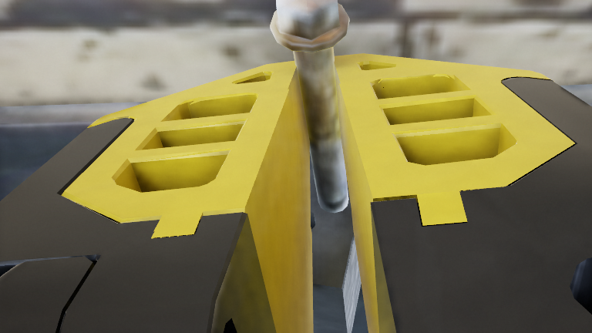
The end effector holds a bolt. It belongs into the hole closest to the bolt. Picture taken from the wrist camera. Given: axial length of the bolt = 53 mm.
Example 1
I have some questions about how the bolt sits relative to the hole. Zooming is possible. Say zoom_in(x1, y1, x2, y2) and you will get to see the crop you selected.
zoom_in(230, 100, 420, 290)
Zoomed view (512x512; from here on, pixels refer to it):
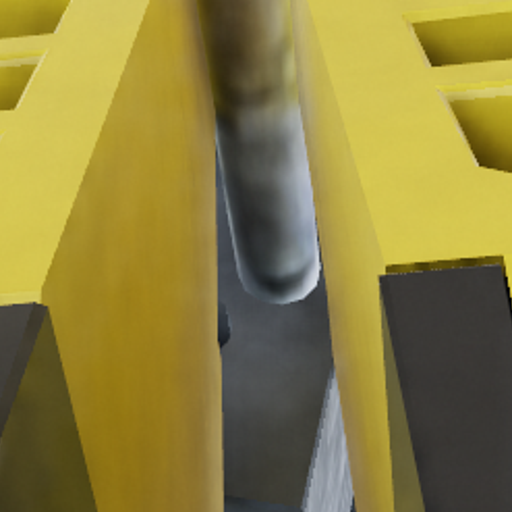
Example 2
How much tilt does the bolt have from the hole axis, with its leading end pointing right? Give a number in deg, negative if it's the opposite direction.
1
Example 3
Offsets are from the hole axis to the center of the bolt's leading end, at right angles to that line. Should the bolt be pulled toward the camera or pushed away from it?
pushed
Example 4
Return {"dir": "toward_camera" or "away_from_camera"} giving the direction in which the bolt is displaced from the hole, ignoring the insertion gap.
{"dir": "toward_camera"}
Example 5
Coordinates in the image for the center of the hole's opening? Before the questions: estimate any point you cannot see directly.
[190, 325]
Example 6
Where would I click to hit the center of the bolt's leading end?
[278, 271]
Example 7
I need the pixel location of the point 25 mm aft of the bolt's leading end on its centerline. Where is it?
[250, 57]
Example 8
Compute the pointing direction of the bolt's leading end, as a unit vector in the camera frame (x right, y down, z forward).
[0.12, 0.59, 0.80]
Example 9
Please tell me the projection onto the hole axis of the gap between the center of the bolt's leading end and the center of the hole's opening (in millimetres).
9 mm
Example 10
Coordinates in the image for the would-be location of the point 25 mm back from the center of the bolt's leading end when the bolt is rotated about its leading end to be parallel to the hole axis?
[255, 56]
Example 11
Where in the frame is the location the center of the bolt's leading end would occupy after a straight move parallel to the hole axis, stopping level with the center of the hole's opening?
[285, 337]
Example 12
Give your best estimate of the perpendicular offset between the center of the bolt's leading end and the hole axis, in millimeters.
8 mm
